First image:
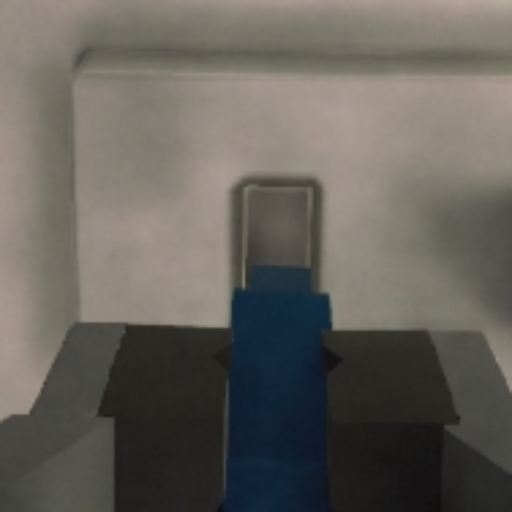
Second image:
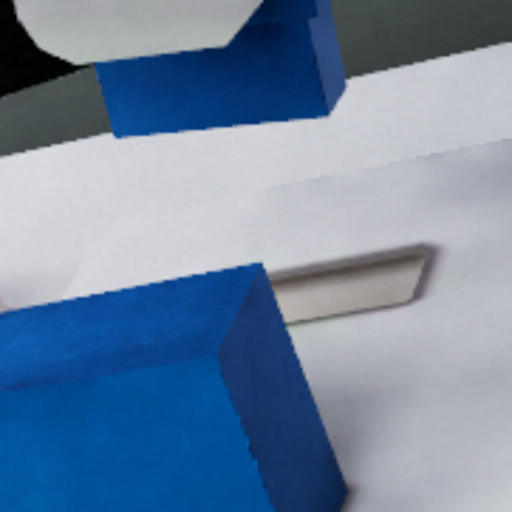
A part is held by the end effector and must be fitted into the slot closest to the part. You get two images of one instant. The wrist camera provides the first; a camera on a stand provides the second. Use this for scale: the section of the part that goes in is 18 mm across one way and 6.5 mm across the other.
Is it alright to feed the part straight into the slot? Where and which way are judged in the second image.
No. Tilt the part's tail end 7° to the left, pivoting on its leading end. Then push it straight in.
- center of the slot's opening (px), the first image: (277, 261)
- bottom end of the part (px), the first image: (280, 344)
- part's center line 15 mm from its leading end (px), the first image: (280, 430)
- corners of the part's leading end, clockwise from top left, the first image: (251, 264), (311, 265), (309, 424), (250, 422)
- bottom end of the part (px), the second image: (230, 113)
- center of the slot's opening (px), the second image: (298, 295)
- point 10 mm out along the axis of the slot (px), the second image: (258, 186)
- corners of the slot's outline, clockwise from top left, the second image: (198, 291), (427, 249), (409, 299), (171, 340)
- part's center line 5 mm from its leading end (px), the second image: (216, 55)
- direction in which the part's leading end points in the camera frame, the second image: [0.26, 0.93, 0.26]
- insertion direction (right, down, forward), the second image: [0.37, 0.90, 0.22]
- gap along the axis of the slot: 16.7 mm
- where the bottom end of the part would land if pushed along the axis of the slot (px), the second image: (297, 296)
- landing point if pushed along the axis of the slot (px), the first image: (278, 261)

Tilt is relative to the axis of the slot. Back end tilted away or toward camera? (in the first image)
toward

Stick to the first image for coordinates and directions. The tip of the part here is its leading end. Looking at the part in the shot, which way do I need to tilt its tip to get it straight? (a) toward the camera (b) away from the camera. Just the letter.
a
